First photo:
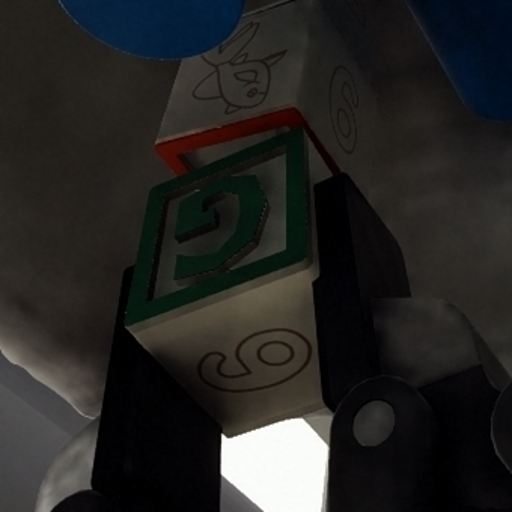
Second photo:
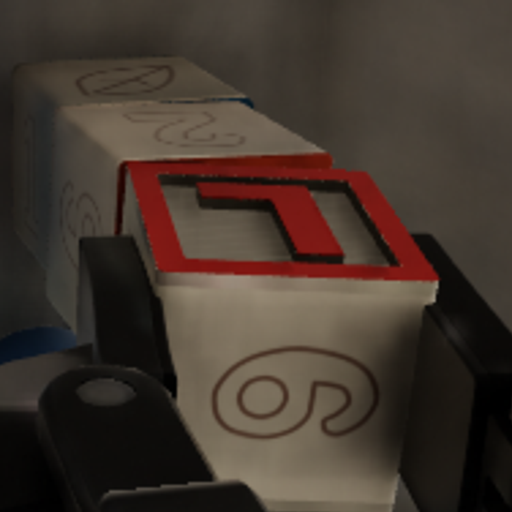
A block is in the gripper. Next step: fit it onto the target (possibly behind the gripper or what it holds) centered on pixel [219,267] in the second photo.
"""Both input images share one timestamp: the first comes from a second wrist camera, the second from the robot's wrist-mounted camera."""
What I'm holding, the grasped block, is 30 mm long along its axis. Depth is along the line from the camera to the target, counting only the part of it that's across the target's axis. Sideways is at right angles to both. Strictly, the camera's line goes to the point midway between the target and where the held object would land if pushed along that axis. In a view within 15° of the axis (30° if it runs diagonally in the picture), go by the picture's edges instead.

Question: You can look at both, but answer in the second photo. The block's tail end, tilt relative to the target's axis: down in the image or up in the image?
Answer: down
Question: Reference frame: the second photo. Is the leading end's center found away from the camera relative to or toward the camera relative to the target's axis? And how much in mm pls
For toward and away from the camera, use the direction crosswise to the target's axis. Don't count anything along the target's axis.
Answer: toward, 1.9 mm
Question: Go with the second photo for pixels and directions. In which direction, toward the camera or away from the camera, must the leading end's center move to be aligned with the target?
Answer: away
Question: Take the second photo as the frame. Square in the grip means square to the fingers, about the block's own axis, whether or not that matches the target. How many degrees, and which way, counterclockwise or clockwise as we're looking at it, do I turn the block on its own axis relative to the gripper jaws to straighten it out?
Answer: 3 degrees counterclockwise
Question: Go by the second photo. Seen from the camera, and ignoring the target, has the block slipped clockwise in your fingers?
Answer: Yes
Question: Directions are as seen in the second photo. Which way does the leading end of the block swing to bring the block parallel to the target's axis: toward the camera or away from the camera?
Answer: toward
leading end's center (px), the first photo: (266, 215)
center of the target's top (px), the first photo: (262, 181)
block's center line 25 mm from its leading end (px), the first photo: (264, 330)
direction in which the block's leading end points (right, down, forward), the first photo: [-0.02, -0.52, 0.85]
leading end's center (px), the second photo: (232, 274)
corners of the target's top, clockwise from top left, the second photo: (119, 161), (335, 152), (311, 364), (105, 380)
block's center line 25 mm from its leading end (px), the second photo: (270, 377)
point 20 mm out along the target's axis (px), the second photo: (284, 326)
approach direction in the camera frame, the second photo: [-0.23, -0.32, 0.92]
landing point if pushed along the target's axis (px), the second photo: (213, 256)
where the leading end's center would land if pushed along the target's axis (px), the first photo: (271, 185)
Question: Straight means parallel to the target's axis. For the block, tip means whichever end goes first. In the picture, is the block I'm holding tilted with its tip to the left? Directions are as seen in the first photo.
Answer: Yes
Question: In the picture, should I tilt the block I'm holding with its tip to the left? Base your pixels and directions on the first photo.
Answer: No
